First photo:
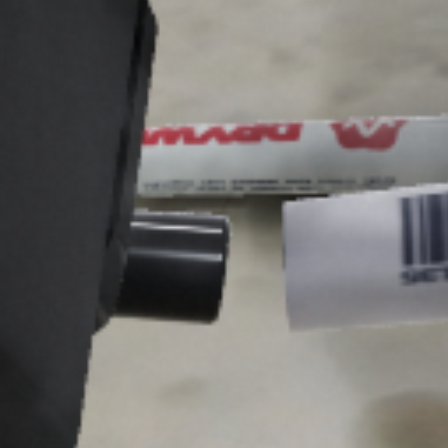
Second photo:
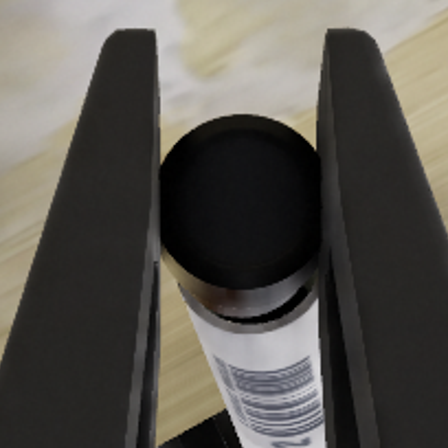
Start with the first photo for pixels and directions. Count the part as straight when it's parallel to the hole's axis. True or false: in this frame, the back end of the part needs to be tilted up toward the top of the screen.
False
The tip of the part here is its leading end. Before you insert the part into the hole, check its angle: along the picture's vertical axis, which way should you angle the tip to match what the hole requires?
Up
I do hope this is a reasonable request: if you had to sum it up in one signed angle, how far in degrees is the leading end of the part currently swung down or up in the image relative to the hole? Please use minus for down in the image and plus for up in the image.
-10°
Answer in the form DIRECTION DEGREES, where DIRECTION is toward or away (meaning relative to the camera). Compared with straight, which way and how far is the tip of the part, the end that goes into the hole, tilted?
away 9
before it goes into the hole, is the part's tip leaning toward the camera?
no
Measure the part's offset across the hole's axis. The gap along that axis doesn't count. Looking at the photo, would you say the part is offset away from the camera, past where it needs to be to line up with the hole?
No
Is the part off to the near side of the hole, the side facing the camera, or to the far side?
near
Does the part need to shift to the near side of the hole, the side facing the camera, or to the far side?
far
